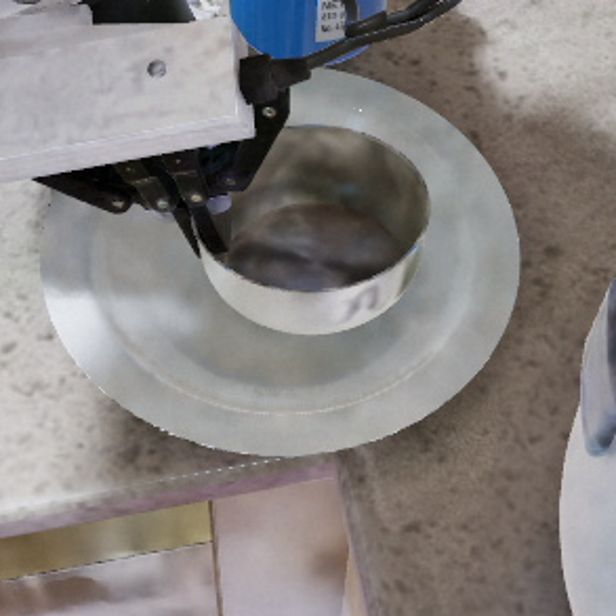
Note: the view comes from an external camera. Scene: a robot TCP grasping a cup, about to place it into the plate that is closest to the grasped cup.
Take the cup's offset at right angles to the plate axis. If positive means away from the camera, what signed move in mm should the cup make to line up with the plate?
+20.1 mm

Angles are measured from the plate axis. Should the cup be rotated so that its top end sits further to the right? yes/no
yes

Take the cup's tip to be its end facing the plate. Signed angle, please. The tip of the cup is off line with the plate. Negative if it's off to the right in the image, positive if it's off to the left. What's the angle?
-3°

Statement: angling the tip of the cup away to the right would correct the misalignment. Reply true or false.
false

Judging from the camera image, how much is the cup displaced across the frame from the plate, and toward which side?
13.8 mm toward the right

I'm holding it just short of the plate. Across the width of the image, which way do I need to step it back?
To the left.

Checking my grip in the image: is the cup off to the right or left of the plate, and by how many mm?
Right, 13.8 mm

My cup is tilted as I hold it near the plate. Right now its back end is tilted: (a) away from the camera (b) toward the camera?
a

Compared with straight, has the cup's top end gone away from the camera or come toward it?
Away

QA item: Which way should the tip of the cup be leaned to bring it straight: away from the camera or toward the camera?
The tip should be leaned 9° away from the camera.
